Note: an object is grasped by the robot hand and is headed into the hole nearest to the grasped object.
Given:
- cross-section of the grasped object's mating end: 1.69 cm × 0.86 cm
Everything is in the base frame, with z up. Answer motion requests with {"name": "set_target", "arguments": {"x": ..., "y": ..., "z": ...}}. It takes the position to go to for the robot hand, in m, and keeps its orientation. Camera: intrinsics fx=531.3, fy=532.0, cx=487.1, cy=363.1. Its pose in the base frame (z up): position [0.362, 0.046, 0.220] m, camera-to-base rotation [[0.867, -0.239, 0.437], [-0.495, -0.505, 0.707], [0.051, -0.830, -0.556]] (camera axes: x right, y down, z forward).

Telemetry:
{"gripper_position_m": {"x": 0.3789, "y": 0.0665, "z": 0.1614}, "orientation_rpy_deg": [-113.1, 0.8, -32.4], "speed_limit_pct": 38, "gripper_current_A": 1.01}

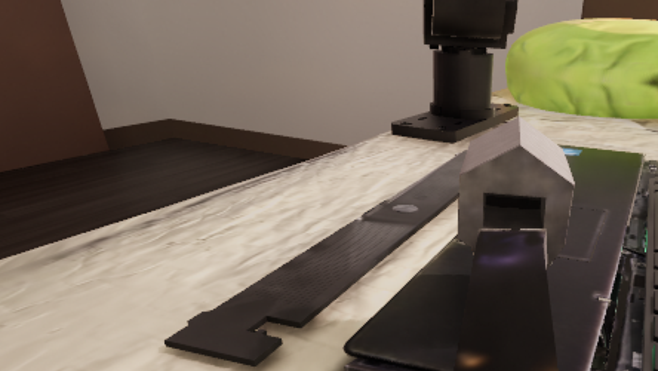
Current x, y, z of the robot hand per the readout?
{"x": 0.3789, "y": 0.0665, "z": 0.1614}
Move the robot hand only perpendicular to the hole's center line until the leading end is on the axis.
{"name": "set_target", "arguments": {"x": 0.3790, "y": 0.0664, "z": 0.1611}}
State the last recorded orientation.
[-113.1, 0.8, -32.4]
